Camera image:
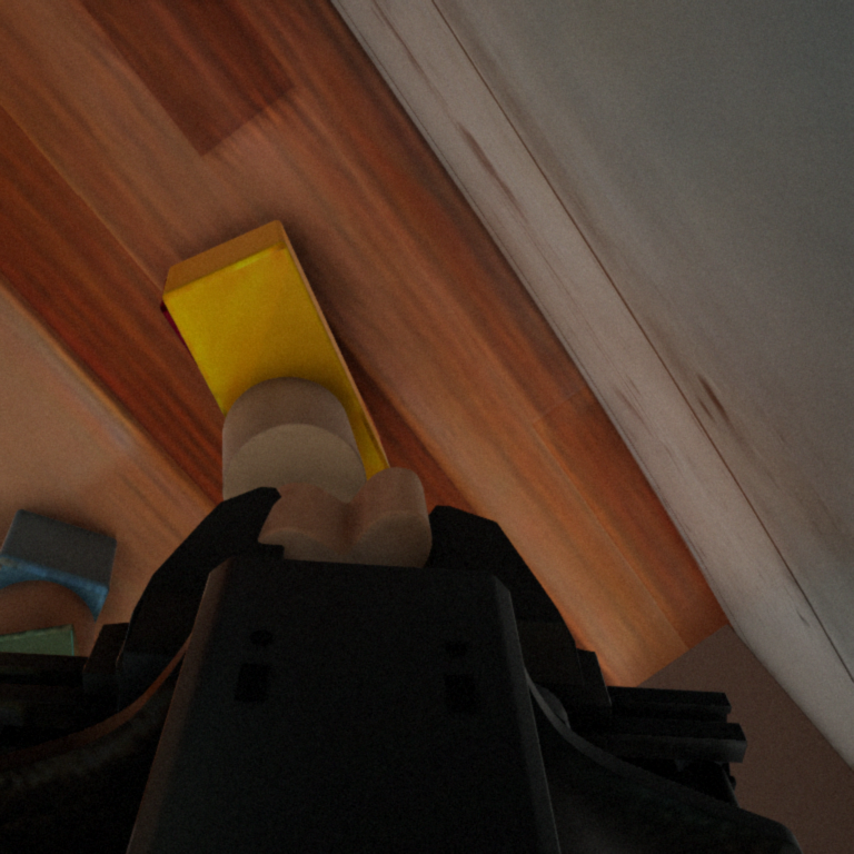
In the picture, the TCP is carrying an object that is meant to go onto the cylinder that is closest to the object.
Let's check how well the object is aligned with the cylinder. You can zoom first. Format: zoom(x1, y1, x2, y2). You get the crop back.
zoom(170, 260, 540, 630)
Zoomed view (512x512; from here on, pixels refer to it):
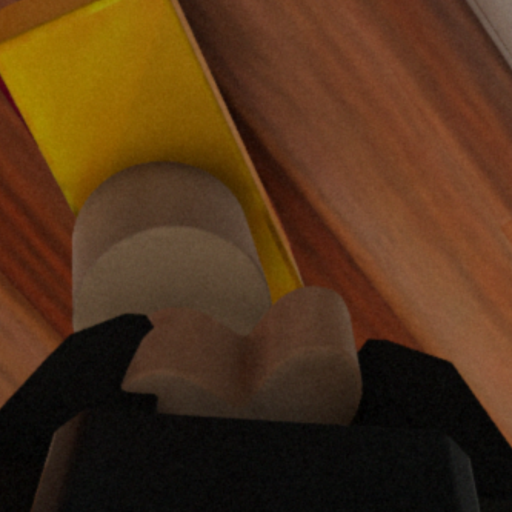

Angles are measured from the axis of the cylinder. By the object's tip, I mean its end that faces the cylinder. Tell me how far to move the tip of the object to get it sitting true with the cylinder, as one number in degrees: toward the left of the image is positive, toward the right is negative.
6°

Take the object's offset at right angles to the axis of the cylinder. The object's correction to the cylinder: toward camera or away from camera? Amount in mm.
Away from camera, 1.3 mm.

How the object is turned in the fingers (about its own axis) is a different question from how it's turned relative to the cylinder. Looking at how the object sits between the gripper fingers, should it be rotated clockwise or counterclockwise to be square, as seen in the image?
Clockwise

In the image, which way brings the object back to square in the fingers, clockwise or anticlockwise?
clockwise

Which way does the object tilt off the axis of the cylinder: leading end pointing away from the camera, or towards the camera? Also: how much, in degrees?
Away, 10°

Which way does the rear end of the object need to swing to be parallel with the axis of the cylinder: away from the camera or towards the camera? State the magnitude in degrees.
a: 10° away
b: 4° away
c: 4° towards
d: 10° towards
a

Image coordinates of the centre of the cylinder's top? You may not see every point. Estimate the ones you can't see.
(174, 318)

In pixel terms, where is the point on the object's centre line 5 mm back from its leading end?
(256, 411)

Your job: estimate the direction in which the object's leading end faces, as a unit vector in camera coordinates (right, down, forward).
[-0.05, -0.21, 0.98]

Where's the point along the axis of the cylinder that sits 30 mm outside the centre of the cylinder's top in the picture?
(190, 420)

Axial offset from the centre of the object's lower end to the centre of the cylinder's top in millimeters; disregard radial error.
30.6 mm

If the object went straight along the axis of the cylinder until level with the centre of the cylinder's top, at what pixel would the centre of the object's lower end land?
(231, 297)
